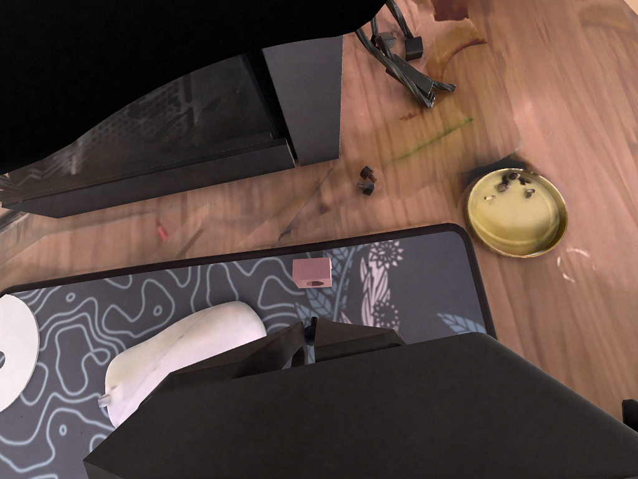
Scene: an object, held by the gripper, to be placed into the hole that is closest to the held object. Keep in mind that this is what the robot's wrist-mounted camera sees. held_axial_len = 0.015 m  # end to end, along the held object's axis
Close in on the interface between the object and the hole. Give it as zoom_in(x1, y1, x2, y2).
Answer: zoom_in(280, 260, 380, 360)
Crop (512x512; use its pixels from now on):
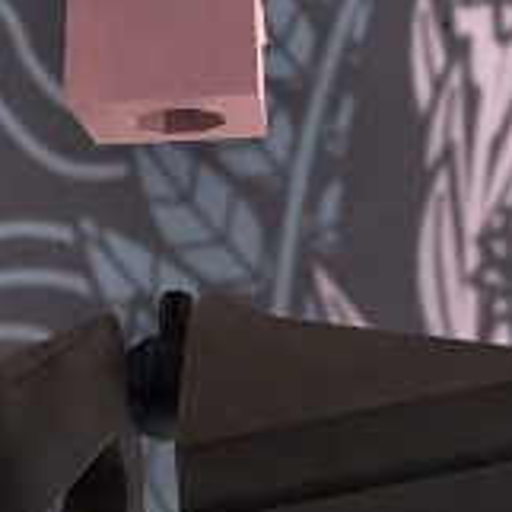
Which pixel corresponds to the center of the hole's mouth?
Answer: [177, 121]
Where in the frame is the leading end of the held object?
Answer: [177, 298]
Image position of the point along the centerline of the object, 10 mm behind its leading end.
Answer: [172, 385]
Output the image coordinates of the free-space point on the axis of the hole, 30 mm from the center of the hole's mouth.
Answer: [182, 409]
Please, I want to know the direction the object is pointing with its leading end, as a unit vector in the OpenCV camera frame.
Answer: [0.03, -0.63, 0.78]
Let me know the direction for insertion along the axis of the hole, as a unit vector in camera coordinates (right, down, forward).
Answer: [-0.03, -0.89, 0.45]
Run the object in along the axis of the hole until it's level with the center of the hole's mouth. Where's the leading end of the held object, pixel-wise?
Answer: [174, 138]
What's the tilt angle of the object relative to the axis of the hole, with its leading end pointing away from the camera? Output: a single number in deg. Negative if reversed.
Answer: 24
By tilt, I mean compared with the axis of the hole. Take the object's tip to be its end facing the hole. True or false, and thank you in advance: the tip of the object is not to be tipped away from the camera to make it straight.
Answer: True
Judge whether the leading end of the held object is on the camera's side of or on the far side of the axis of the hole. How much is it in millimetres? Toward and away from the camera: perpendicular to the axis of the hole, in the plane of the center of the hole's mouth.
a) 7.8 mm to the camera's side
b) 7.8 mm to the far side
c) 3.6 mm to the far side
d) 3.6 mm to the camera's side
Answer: b
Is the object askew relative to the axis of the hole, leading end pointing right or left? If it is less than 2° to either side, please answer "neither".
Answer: right
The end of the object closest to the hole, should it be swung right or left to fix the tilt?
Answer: It should be swung left.
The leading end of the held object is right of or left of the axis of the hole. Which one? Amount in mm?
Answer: 0.4 mm left
